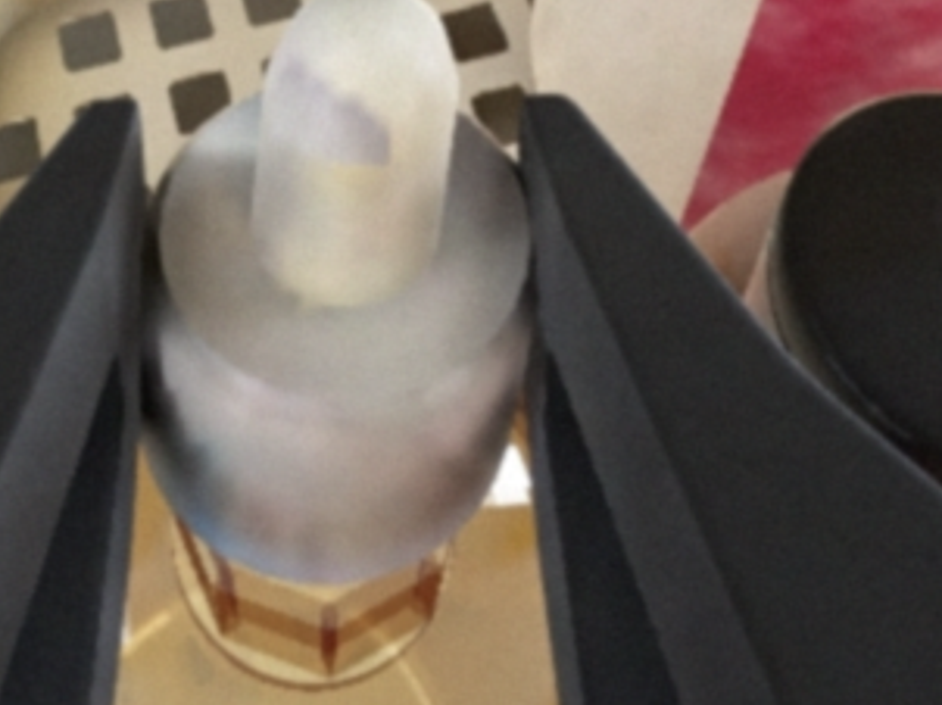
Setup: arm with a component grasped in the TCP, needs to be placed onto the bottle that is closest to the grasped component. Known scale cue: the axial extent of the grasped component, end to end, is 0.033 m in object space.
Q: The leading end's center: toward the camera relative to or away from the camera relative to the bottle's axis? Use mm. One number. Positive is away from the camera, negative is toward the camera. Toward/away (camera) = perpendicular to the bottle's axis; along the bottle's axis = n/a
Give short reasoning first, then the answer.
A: Leading end at (325,386), bottle at (317,453)
Gap along the axis ≈ 3.2 mm
Pushed straight on, it lands at (325,403)
Its miss has a component of 50.3 px away from the camera
Scale that way ≈ 16.27 px/mm
Offset = 50.3 / 16.27 = 3.1 mm
Final answer: 3.1
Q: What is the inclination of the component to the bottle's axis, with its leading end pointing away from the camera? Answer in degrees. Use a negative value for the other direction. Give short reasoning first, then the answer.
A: If it were straight, the component would be seen about 18° from end-on
It's seen about 30° from end-on
Its tail end leans 30 - 18 = 12° away from the camera, so its leading end points toward the camera
Final answer: -12
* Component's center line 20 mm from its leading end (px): (326,195)
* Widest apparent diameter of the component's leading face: 379 px
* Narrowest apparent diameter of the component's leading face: 362 px
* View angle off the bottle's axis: 17 degrees
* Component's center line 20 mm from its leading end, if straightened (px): (327,261)
